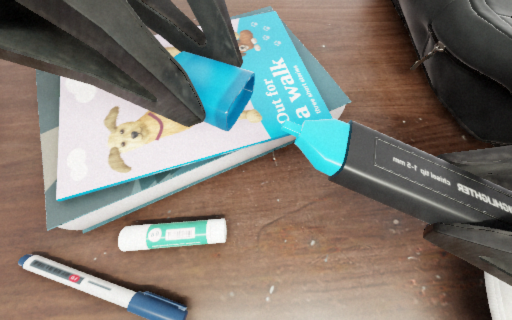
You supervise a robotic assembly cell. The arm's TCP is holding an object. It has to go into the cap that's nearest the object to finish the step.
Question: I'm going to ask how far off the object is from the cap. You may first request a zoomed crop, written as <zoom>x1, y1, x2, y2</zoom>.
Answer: <zoom>150, 30, 340, 220</zoom>
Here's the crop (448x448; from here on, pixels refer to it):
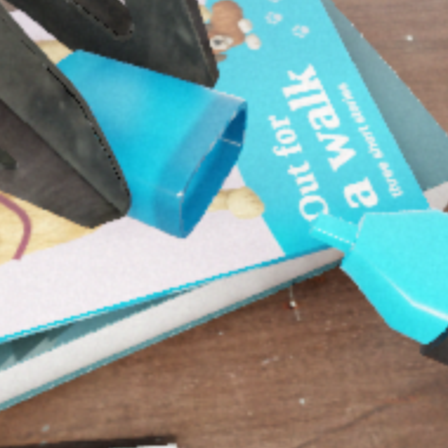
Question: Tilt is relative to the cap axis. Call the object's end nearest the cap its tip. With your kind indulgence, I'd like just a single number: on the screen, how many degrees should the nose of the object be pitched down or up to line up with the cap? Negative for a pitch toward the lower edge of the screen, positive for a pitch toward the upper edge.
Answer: -3°
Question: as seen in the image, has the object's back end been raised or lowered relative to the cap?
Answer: it's been lowered.
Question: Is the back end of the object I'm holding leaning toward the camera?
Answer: No.
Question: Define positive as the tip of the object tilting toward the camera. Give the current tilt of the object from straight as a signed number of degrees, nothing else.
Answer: 5
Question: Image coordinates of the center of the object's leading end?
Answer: (310, 221)
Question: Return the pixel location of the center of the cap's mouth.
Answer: (215, 168)
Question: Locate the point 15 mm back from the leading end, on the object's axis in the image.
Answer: (391, 256)
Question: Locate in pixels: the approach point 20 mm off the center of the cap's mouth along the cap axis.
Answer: (328, 210)
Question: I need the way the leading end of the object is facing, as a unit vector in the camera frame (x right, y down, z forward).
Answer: [-0.91, -0.41, 0.03]
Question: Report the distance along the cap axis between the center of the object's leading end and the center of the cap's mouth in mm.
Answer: 18 mm
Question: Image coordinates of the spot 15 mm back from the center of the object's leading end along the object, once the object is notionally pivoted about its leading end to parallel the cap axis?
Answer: (394, 252)
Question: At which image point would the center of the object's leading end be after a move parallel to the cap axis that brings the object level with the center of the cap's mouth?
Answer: (216, 185)
